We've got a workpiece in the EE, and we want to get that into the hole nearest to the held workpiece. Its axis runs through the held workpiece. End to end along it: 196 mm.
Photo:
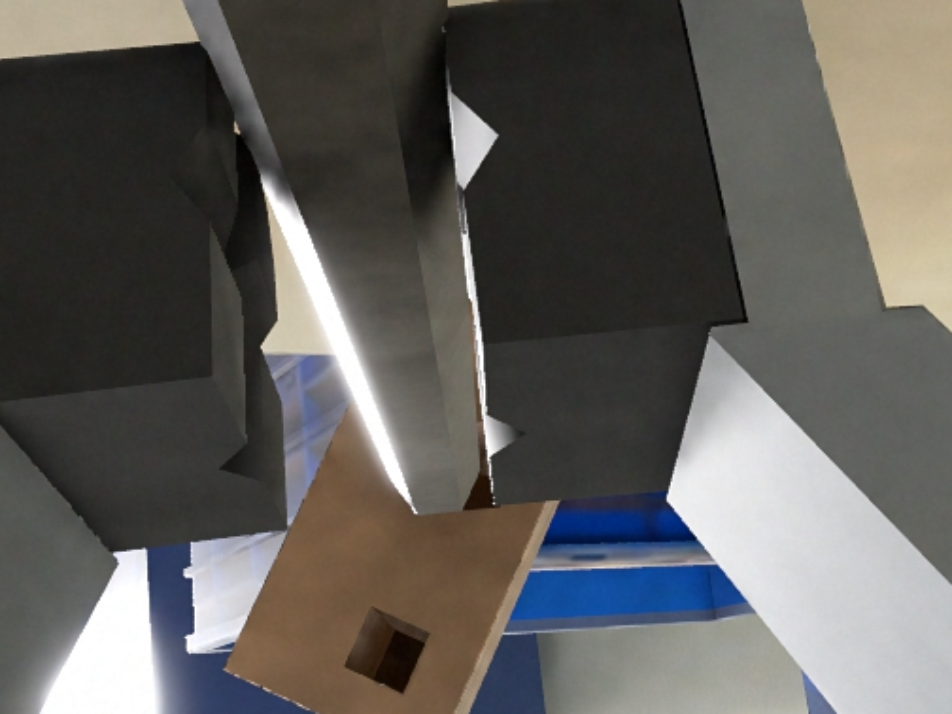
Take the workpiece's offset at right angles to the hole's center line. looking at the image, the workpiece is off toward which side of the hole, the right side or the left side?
the left side

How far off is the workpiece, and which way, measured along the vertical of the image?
3.5 mm toward the bottom

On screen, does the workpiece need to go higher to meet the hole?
Yes
